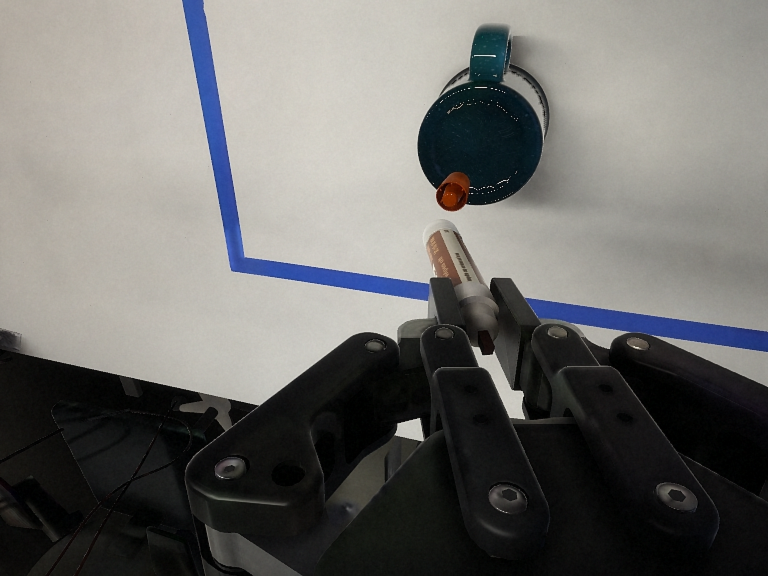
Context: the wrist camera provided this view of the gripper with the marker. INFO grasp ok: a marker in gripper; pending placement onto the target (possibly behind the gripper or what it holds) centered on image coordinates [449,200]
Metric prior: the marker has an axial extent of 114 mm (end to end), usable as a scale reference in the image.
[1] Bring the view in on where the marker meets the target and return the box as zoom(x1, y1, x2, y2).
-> zoom(400, 190, 500, 290)
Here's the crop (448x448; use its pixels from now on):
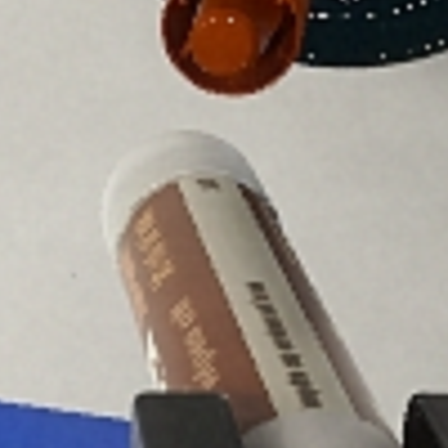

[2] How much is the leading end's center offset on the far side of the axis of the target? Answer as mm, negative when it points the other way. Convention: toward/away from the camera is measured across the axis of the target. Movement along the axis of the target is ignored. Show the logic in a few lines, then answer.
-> Leading end at [180, 207], target at [223, 46]
Gap along the axis ≈ 37.3 mm
Pushed straight on, it lands at [234, 84]
Its miss has a component of 31.3 px farther from the camera
Scale that way ≈ 7.51 px/mm
Offset = 31.3 / 7.51 = 4.2 mm
Final answer: 4.2

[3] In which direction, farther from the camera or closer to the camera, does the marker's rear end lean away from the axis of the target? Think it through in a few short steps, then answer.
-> Leading end at [180, 207]
50 mm back along its center line: [248, 368]
If it were straight, that would be at [84, 429]
The difference has a component of 107.5 px closer to the camera
At about 9.31 px/mm, that's 107.5 / 9.31 = 11.5 mm
Its rear end leans asin(11.5 / 50) = 13° that way, so its leading end points farther from the camera
Final answer: Closer

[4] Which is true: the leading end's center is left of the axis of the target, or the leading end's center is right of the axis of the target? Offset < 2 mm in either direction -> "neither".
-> Right

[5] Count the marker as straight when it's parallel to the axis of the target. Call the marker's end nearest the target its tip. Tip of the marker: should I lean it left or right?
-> Right.

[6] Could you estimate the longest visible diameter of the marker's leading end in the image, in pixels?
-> 162

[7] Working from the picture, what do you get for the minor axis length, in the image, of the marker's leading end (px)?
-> 151

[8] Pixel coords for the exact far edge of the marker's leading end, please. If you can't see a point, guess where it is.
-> [152, 279]

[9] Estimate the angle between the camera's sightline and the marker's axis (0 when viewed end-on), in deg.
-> 19

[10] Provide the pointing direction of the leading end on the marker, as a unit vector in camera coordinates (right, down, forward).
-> [-0.02, -0.39, 0.92]
